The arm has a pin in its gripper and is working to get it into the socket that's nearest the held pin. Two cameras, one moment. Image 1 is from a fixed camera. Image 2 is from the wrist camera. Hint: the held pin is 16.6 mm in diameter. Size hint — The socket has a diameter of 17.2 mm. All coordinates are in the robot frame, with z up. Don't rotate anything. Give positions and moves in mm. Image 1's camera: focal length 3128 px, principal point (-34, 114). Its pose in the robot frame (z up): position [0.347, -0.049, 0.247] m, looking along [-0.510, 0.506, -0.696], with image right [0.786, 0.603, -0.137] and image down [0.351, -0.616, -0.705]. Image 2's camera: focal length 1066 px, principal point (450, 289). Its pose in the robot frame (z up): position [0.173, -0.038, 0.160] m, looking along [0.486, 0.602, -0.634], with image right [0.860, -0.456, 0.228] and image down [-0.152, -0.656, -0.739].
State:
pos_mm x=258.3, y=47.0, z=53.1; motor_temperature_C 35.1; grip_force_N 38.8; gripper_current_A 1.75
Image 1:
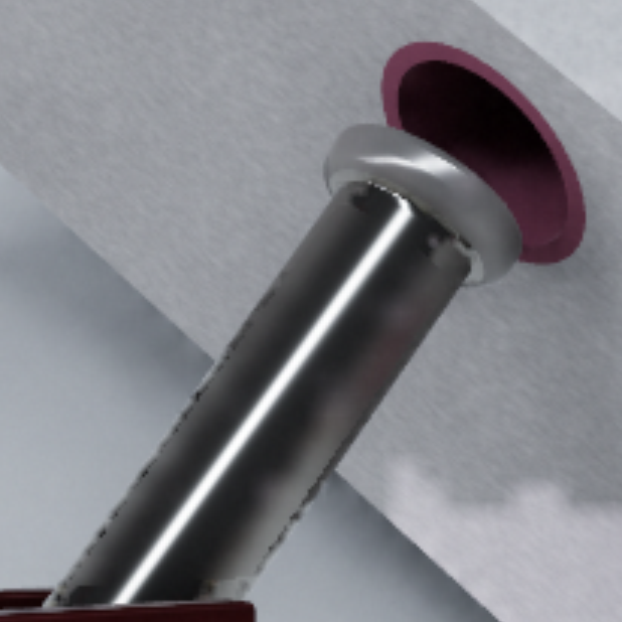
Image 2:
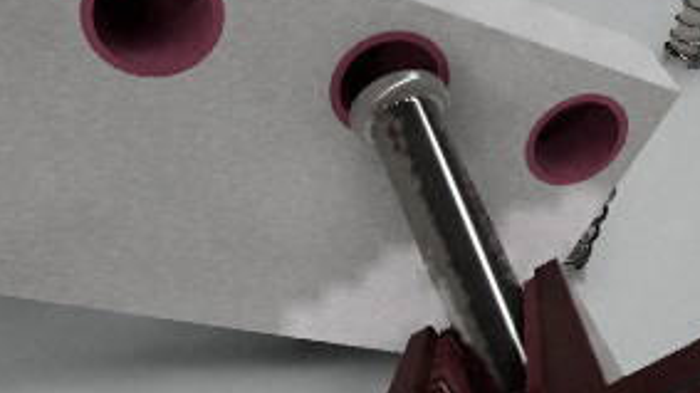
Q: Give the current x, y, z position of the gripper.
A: x=258.3, y=47.0, z=53.1
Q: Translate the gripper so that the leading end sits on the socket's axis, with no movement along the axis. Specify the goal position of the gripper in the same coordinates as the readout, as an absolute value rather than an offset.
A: x=258.6, y=46.9, z=53.1
